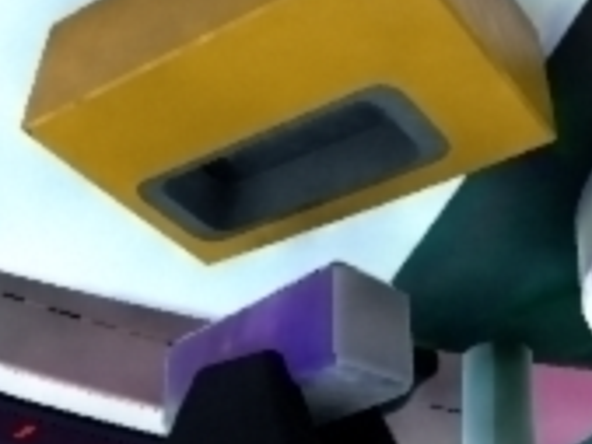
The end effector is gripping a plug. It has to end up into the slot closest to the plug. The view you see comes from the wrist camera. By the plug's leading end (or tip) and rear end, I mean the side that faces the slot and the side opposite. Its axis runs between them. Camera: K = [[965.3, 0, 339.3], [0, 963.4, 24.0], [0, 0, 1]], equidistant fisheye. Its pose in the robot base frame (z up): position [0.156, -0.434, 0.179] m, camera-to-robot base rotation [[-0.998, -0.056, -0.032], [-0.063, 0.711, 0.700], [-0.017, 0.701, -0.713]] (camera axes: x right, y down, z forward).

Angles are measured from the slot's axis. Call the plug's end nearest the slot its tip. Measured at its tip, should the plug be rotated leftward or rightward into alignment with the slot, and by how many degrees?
Rightward, 3°
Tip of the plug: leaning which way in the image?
Left
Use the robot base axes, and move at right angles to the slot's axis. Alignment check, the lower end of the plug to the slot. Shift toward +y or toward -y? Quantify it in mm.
-y, 9 mm
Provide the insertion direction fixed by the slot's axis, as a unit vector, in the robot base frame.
[0.00, 0.00, -1.00]
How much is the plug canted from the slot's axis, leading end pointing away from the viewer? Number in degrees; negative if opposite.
-1
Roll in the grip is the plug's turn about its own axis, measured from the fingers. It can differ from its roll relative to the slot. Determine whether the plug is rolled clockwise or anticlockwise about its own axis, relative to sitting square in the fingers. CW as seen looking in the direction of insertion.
anticlockwise
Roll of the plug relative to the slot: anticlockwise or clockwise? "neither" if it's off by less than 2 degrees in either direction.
anticlockwise
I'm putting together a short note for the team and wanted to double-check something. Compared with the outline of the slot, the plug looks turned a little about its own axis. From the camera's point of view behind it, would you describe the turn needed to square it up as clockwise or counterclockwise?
Clockwise
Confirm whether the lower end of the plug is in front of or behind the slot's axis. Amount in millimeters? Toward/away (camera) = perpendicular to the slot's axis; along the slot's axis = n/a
behind, 9 mm
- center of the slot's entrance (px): [286, 172]
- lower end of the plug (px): [280, 315]
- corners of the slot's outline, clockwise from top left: [153, 185], [369, 95], [429, 156], [219, 234]
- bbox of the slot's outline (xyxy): [153, 95, 429, 234]
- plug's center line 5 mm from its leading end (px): [280, 346]
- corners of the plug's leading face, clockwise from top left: [164, 339], [337, 250], [410, 284], [235, 365]
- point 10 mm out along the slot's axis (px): [283, 229]
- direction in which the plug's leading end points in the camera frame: [-0.03, -0.72, 0.69]
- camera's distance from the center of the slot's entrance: 14.2 cm
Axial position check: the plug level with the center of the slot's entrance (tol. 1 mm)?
no
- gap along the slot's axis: 19 mm
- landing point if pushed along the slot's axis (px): [287, 205]
